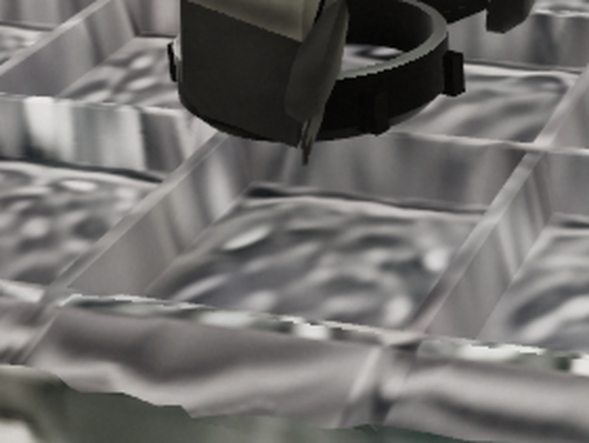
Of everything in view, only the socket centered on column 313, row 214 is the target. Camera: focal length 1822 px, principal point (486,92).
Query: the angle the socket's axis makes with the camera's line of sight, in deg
64 degrees

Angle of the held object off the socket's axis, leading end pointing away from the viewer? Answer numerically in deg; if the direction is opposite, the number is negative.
-1

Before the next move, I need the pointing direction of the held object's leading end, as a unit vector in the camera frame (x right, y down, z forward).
[0.04, 0.93, 0.36]

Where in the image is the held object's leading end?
(316,97)

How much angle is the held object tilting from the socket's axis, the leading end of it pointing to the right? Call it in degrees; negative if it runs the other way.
0

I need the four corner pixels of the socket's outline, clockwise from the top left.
(65,288), (242,123), (528,150), (404,331)

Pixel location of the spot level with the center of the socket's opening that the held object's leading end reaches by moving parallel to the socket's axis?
(321,161)

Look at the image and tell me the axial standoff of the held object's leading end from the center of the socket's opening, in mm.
12.2 mm

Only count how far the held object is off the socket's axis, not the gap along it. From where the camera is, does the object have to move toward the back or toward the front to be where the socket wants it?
front

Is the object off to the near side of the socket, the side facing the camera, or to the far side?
far
